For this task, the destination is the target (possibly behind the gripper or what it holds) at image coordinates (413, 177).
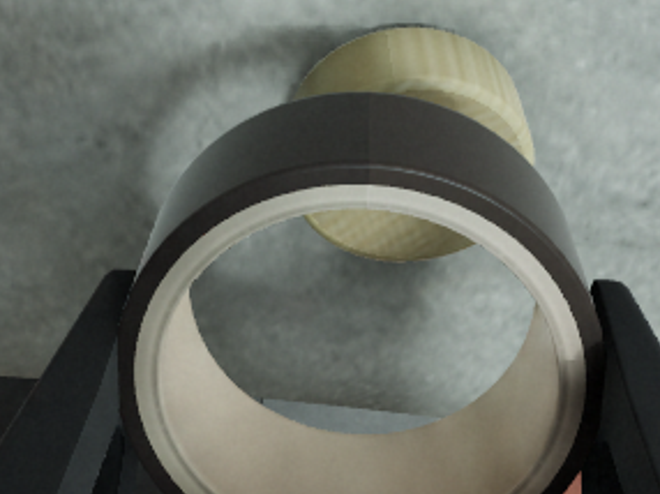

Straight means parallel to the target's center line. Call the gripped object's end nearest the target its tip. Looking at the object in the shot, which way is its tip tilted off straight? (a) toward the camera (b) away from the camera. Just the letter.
b
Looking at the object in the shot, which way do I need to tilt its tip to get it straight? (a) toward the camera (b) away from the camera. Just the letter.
a
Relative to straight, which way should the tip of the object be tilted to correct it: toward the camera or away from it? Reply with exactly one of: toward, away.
toward
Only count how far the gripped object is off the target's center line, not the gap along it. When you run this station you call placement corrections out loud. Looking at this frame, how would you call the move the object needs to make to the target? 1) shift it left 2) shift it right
2
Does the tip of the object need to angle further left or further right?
Further left
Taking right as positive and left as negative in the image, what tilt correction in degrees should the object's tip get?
-4°
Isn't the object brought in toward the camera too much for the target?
Yes
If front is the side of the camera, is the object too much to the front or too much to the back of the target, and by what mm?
Too much to the front, 3.6 mm.
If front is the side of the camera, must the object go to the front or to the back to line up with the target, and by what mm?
To the back, 3.6 mm.
